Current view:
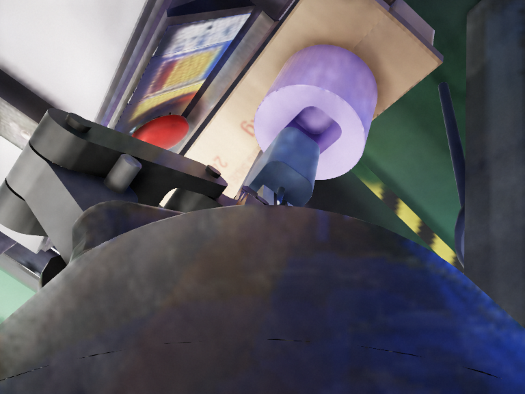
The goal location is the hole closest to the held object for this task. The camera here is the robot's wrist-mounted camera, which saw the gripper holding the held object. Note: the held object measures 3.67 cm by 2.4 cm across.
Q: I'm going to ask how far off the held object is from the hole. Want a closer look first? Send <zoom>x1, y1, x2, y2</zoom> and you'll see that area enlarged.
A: <zoom>240, 70, 420, 250</zoom>
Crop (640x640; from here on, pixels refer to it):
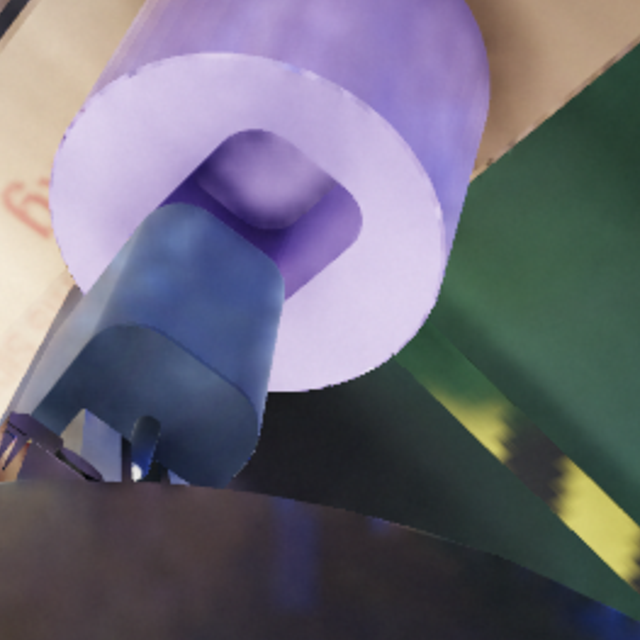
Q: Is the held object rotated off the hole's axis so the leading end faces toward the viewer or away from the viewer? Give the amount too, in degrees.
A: 19° away
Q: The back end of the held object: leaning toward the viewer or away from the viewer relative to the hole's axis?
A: Toward
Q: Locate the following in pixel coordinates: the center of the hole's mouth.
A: [239, 238]
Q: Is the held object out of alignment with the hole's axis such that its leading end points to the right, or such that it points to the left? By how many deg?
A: 2° left
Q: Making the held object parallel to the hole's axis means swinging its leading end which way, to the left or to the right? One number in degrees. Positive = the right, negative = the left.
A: 2
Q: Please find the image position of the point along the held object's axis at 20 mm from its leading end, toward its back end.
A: [144, 377]
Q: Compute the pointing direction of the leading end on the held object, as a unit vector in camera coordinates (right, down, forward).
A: [0.18, -0.45, 0.88]
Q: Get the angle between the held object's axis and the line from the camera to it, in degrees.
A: 23
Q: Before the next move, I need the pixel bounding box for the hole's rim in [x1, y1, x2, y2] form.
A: [126, 131, 362, 334]
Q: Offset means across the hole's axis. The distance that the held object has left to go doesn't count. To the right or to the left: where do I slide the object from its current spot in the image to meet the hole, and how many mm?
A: To the right, 5.2 mm
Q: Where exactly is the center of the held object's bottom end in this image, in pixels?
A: [164, 323]
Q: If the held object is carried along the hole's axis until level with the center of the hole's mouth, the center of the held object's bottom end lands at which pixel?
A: [197, 249]
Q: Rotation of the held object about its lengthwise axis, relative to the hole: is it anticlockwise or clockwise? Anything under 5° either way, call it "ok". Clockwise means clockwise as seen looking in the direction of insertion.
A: ok
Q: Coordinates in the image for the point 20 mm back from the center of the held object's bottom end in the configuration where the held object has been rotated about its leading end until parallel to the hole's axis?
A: [123, 410]
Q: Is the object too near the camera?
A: No
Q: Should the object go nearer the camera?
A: Yes
